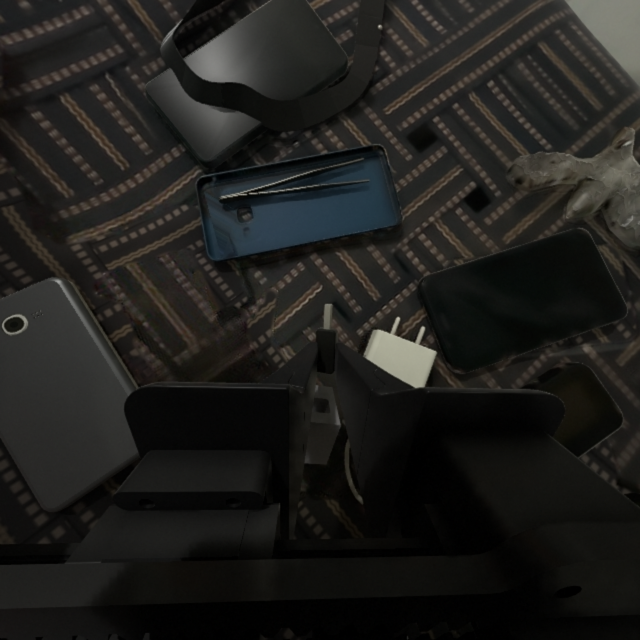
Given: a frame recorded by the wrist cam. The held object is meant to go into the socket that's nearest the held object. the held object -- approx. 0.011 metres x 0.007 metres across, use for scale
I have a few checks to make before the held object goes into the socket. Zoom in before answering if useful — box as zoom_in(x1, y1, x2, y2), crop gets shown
zoom_in(260, 290, 400, 430)
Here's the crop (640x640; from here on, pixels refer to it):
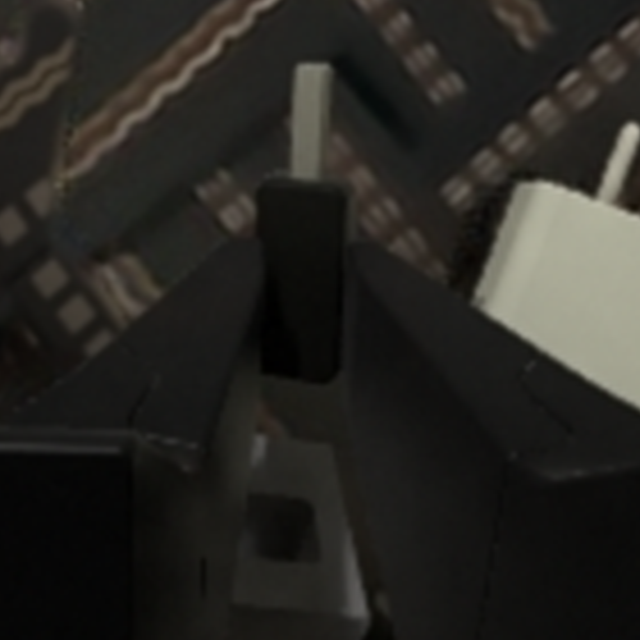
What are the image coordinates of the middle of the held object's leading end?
(297, 371)
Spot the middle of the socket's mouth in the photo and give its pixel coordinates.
(260, 524)
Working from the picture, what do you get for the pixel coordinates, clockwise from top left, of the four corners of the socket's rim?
(200, 485), (312, 499), (323, 565), (202, 552)
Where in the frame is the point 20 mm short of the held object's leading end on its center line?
(305, 210)
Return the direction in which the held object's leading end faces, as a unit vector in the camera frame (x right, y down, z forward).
[-0.04, 0.99, 0.15]
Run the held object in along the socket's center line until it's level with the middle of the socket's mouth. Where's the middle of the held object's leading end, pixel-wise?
(265, 479)
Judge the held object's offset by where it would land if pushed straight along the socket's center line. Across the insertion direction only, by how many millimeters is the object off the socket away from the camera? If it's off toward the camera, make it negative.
+7.7 mm
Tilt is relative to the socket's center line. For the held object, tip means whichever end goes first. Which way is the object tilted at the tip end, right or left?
Right
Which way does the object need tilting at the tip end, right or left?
Left
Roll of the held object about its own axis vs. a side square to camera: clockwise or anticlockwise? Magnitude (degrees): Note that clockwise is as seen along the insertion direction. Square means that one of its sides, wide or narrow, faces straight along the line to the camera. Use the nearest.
15.5° clockwise
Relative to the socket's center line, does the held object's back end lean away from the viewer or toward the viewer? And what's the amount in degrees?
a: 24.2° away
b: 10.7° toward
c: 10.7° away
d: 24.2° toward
c
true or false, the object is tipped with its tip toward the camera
true
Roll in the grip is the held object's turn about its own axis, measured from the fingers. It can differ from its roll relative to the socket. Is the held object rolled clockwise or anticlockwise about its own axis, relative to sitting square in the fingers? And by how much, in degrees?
20.5° clockwise
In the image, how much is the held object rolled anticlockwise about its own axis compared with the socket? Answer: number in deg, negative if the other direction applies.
-25.3
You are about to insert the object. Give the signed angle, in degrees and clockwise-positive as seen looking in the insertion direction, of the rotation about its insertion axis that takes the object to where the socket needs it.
-25.3°
